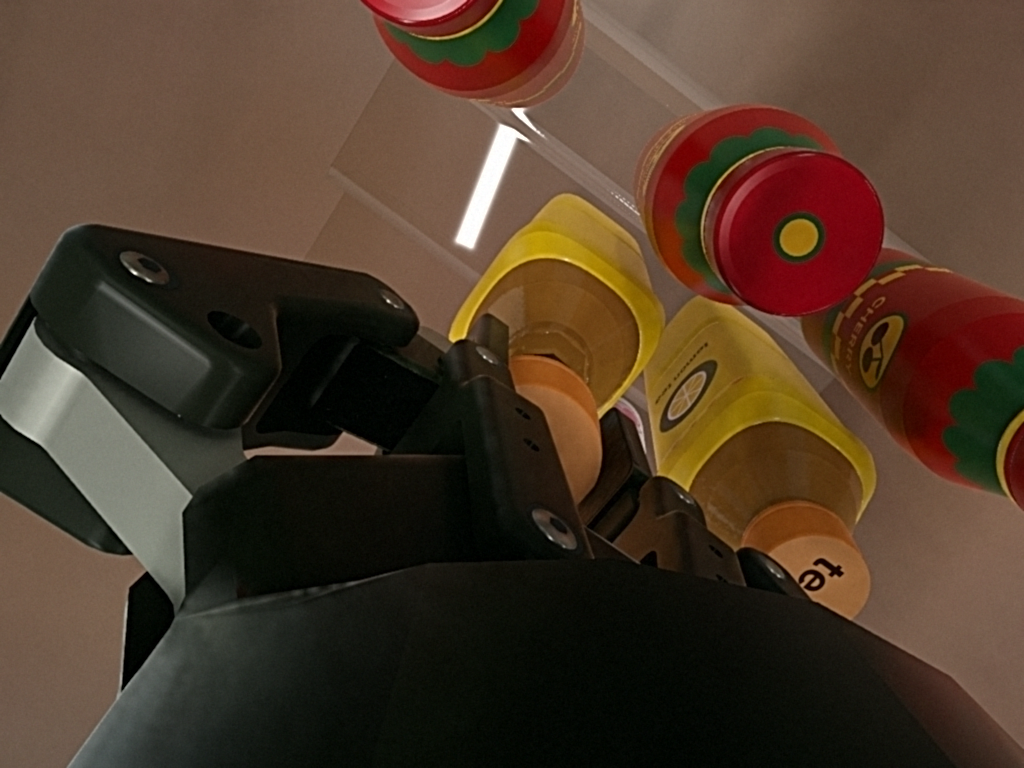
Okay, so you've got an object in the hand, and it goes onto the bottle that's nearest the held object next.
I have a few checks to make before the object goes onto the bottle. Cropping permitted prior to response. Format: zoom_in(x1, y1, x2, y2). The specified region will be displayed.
zoom_in(350, 230, 660, 540)
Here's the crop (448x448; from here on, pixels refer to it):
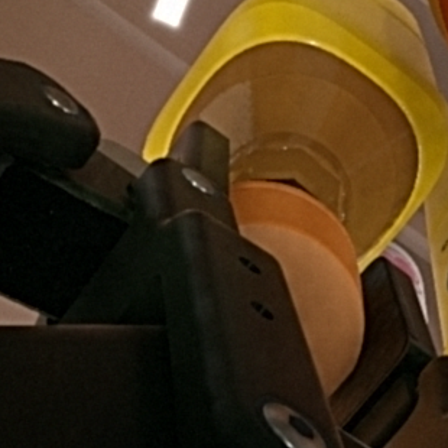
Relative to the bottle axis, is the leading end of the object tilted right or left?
left
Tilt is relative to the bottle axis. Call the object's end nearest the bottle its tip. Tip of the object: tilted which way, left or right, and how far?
4° to the left
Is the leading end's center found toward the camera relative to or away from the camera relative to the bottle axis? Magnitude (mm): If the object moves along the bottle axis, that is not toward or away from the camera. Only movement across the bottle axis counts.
3.6 mm toward
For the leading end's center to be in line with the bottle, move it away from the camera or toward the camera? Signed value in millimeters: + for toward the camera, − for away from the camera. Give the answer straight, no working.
-3.6
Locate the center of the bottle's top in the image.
(273, 235)
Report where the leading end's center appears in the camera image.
(257, 274)
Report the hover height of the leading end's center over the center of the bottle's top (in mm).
30.5
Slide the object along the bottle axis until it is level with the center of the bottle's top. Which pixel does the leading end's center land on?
(273, 215)
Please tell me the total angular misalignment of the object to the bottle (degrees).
4
